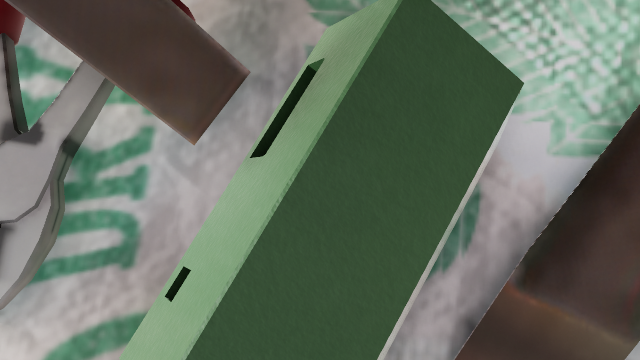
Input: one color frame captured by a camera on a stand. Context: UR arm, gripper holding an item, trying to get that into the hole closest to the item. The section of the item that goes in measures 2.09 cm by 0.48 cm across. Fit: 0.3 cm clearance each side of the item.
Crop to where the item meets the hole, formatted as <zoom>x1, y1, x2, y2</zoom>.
<zoom>50, 0, 410, 360</zoom>
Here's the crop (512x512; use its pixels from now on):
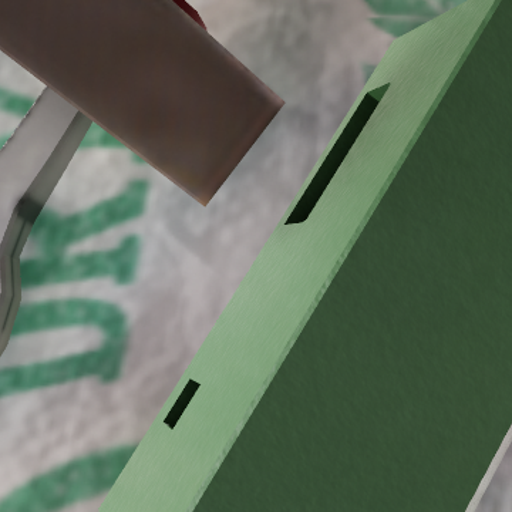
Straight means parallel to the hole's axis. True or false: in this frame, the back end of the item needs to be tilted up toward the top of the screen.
False
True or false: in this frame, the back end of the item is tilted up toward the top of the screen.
True
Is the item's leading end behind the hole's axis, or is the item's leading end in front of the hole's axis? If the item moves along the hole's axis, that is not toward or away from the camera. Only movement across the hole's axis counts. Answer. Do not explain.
Behind
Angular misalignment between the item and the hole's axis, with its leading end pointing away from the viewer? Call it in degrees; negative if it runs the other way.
+5
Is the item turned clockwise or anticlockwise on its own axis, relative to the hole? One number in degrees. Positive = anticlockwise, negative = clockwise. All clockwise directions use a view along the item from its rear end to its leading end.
-11
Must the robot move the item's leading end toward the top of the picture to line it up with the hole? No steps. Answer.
Yes
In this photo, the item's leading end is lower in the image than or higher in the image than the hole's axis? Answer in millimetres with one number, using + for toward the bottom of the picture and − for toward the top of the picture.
+8.7
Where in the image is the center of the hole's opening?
(337, 153)
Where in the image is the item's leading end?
(244, 154)
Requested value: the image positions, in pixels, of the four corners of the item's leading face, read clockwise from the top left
(280, 102), (288, 104), (206, 208), (200, 203)
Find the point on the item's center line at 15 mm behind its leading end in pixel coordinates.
(168, 92)
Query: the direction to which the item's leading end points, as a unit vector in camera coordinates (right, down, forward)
[0.70, 0.58, 0.41]
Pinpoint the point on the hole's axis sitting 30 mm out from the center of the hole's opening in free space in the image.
(179, 37)
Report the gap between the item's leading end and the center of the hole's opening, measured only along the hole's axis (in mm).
11.7
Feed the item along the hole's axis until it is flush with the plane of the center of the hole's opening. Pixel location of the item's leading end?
(303, 196)
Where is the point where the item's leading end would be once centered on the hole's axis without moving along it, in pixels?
(278, 110)
